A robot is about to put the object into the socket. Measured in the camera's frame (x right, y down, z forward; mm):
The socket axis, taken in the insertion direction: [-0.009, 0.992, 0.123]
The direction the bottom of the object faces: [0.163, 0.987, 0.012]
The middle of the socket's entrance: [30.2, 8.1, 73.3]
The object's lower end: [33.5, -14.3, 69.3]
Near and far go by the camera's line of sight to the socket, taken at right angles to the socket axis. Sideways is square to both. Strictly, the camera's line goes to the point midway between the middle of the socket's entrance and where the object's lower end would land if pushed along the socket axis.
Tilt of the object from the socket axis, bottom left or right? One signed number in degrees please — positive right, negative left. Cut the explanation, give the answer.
+11.6

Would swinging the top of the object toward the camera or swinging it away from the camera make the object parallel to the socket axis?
Toward

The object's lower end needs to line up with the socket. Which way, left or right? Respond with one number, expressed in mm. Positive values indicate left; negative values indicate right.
+3.4
